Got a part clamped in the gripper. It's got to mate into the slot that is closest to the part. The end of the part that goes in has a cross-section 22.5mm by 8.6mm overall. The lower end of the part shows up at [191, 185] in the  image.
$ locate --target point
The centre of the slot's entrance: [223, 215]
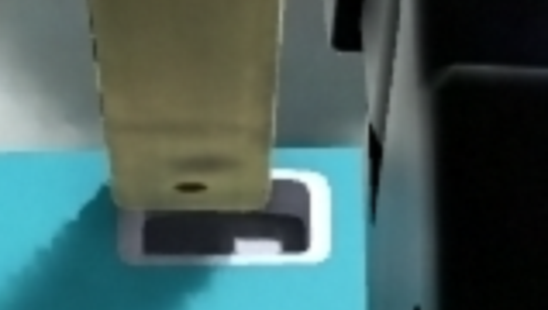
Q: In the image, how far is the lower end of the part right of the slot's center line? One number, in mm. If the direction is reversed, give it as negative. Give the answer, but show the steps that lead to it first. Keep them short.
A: Leading end at [191, 185], slot at [223, 215]
Gap along the axis ≈ 2.5 mm
Pushed straight in, it lands at [191, 190]
Its miss has a component of 32.1 px left
Scale that way ≈ 6.86 px/mm
Offset = 32.1 / 6.86 = 4.7 mm
=> -4.7

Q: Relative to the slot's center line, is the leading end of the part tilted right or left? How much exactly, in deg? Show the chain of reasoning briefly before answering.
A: Leading end at [191, 185]
50 mm back along its center line: [189, 79]
If it were straight, that would be at [184, 85]
The difference has a component of 4.7 px right
At about 8.06 px/mm, that's 4.7 / 8.06 = 0.6 mm
Its top leans asin(0.6 / 50) = 1° that way, so its leading end points left
=> left, 1 degree

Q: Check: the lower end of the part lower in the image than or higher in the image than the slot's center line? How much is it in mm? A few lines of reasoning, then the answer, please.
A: Leading end at [191, 185], slot at [223, 215]
Gap along the axis ≈ 2.5 mm
Pushed straight in, it lands at [191, 190]
Its miss has a component of 25.8 px up in the image
Scale that way ≈ 6.71 px/mm
Offset = 25.8 / 6.71 = 3.8 mm
=> higher, 3.8 mm

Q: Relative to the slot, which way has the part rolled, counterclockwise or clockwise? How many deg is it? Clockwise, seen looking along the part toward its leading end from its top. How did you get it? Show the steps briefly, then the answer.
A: Across its leading end, its midline runs from [124, 185] to [258, 186]
Matched to the slot, that would run from [124, 186] to [258, 185]
So it's rolled about 1° clockwise
=> clockwise, 1 degree
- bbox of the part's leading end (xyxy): [124, 158, 258, 213]
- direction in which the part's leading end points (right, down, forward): [0.00, 0.38, 0.93]
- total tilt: 1 degree
